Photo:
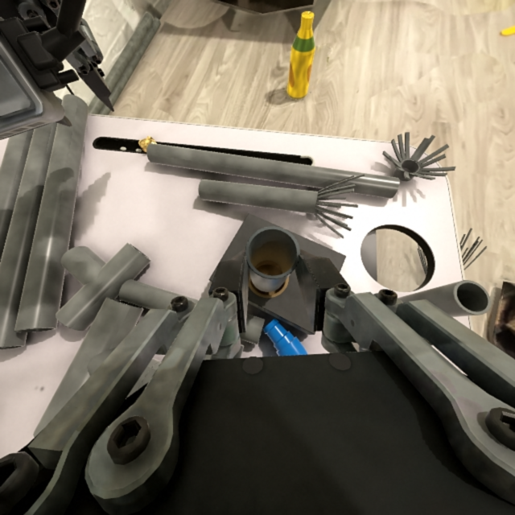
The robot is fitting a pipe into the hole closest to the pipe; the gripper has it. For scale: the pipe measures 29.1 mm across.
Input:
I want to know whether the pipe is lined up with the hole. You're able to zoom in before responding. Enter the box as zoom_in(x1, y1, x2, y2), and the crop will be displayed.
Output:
zoom_in(200, 180, 320, 300)
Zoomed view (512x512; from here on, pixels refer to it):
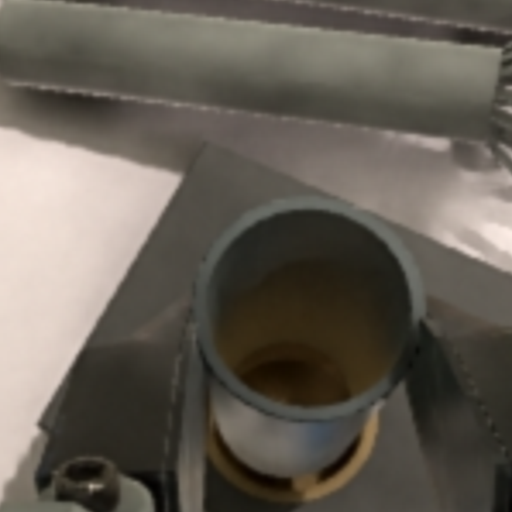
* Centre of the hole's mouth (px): (287, 412)
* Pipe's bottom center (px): (287, 403)
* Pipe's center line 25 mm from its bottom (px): (292, 379)
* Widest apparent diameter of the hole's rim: 158 px
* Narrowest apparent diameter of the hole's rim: 152 px
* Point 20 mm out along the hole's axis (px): (289, 385)
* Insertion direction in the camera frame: [0.03, 0.33, 0.94]

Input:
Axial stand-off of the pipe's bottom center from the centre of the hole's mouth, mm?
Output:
Unclear from nearly end-on: about 1 to 21 mm. A side view would settle it.
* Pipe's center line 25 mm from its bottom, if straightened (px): (290, 367)
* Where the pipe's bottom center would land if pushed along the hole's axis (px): (287, 413)

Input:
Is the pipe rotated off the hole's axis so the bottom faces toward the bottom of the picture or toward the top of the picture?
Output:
Up

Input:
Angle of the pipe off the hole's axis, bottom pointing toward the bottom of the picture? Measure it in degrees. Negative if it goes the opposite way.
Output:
-5.2

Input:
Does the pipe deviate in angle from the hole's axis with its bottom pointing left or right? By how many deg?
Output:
1.0° left
